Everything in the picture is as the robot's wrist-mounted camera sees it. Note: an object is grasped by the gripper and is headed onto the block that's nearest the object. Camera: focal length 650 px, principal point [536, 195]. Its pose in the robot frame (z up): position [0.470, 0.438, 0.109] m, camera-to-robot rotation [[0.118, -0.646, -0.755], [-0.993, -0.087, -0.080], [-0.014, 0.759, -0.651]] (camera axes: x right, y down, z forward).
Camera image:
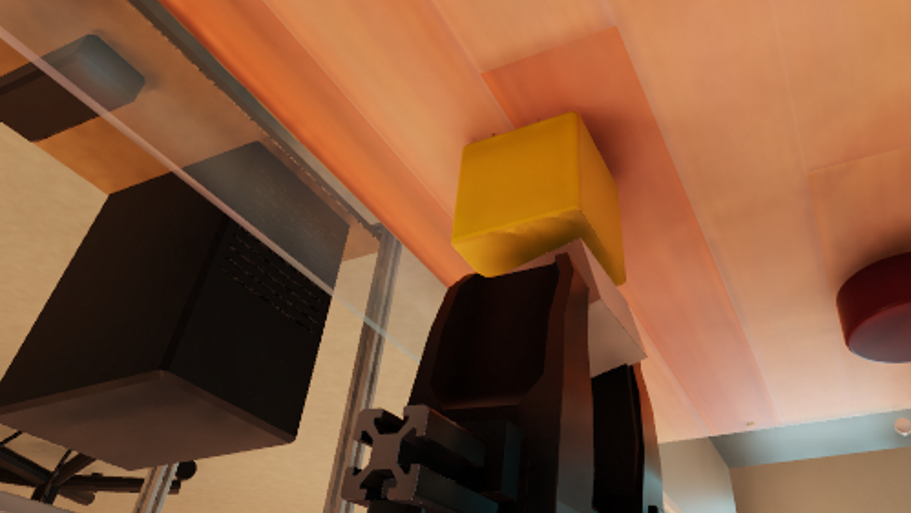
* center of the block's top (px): [541, 265]
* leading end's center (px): [543, 299]
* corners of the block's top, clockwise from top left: [446, 244], [580, 208], [629, 286], [509, 312]
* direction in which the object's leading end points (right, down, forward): [-0.22, -0.72, 0.66]
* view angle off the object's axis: 58°
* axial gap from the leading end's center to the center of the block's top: 7 mm
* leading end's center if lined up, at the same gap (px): [541, 292]
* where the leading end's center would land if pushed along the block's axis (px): [544, 273]
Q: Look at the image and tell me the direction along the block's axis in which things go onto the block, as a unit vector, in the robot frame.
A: [0.00, 0.00, -1.00]
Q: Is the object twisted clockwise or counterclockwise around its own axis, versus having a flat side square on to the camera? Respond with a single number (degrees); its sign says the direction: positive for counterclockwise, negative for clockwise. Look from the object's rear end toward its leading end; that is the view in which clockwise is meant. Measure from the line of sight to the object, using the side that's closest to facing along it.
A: 16
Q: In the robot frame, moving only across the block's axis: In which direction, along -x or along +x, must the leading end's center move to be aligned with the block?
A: +x
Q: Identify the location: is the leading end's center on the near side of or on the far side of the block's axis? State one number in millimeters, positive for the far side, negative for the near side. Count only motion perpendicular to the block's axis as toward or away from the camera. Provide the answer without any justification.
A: 3
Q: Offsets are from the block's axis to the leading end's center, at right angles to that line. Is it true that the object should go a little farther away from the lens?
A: No
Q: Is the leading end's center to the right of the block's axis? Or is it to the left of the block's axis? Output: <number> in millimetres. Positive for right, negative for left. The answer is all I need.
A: 1
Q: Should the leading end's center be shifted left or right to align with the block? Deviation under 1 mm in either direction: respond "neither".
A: neither
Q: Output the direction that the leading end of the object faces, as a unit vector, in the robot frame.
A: [-0.06, 0.23, -0.97]
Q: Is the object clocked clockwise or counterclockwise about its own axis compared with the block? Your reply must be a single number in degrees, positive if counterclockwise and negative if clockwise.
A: 1
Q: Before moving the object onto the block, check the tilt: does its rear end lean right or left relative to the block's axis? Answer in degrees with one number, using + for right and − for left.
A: 13
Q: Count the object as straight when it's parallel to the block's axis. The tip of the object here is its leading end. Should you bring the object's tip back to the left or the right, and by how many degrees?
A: The right, 13°
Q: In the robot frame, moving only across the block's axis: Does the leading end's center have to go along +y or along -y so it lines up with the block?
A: +y
